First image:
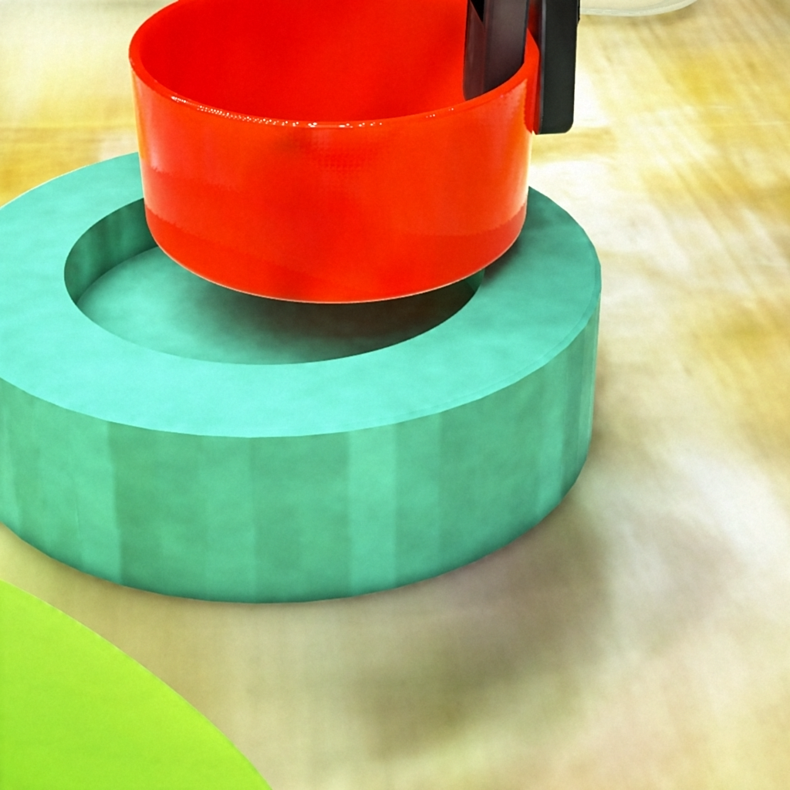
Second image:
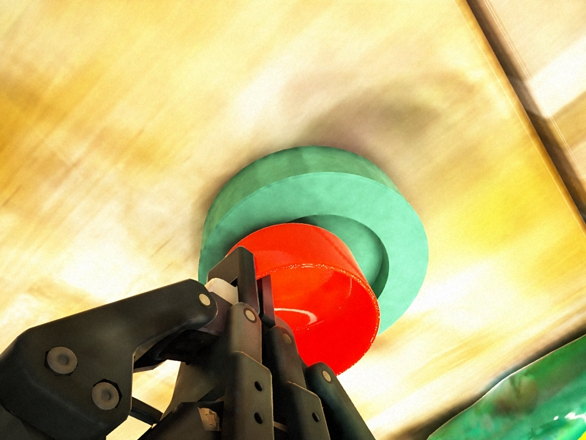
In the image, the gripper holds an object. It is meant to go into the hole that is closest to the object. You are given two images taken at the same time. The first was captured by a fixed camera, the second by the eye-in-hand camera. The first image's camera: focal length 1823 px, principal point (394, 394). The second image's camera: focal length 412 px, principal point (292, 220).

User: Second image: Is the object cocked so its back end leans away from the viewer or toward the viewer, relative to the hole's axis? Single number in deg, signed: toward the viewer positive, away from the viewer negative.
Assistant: 0.7
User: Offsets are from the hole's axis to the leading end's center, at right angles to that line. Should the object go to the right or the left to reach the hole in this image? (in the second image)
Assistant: The right
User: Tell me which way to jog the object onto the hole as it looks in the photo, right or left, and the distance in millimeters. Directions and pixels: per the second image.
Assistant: Right, 15 millimeters
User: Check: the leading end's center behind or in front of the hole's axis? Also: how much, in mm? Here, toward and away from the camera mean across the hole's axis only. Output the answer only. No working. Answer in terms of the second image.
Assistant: in front, 5 mm
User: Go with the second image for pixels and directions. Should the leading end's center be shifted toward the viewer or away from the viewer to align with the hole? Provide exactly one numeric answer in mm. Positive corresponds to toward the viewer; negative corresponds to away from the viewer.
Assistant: -5
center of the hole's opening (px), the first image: (275, 260)
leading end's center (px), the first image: (336, 214)
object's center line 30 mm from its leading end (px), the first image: (334, 65)
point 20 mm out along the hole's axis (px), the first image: (272, 160)
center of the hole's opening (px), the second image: (316, 279)
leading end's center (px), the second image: (287, 282)
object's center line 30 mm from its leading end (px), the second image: (296, 325)
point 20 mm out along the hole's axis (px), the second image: (323, 305)
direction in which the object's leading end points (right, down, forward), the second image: [-0.15, -0.49, 0.86]
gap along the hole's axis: 4 mm
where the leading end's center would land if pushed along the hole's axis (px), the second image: (286, 277)
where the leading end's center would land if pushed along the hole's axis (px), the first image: (337, 233)
